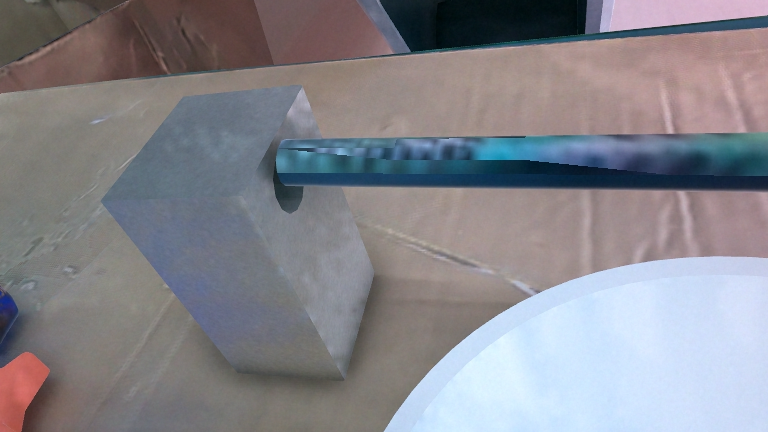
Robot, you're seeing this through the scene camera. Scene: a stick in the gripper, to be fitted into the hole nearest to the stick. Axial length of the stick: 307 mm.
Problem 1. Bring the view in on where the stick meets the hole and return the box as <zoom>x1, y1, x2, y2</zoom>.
<zoom>190, 20, 470, 300</zoom>
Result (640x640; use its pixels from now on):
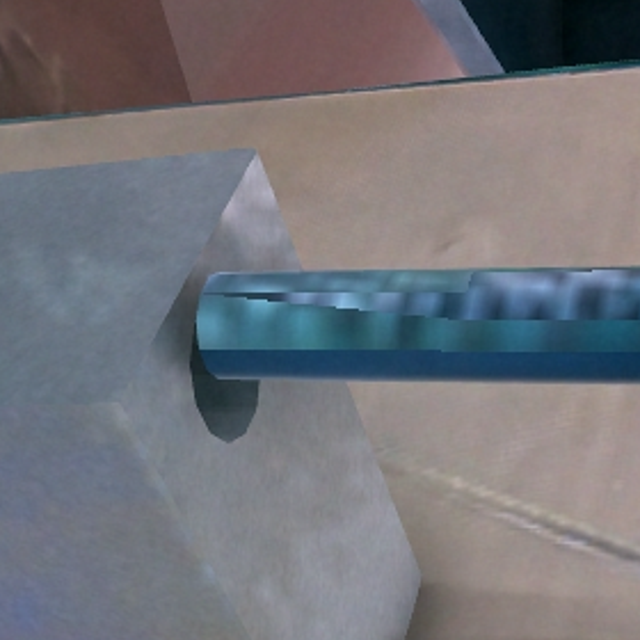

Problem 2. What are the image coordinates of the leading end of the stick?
[219, 325]

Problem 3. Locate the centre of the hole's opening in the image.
[227, 368]

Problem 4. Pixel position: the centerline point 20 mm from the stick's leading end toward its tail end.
[418, 325]

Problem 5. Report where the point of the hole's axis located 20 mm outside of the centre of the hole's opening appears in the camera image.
[410, 360]

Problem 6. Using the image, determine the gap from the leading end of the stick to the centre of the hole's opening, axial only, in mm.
3.0

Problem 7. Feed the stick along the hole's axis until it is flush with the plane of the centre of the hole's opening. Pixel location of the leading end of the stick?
[191, 327]

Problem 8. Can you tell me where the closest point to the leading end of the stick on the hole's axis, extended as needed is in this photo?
[253, 367]

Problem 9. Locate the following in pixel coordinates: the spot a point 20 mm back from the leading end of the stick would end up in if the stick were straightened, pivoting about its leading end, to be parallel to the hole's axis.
[415, 314]

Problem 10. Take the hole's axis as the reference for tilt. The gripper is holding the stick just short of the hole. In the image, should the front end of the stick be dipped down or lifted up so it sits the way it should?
down

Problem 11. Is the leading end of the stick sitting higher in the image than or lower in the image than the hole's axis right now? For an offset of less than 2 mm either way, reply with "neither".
higher

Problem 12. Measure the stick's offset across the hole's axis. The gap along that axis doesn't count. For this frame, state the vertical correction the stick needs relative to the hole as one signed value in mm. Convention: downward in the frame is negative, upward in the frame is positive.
-4.3 mm

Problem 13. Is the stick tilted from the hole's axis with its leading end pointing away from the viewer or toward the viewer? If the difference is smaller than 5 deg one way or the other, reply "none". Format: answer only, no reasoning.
none

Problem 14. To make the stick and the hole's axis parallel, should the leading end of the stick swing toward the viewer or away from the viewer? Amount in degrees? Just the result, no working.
3.1 deg away

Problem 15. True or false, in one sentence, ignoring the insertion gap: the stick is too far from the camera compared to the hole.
False, it is not too far from the camera.

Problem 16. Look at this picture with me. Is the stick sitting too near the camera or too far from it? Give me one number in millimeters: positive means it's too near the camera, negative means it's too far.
+6.7 mm
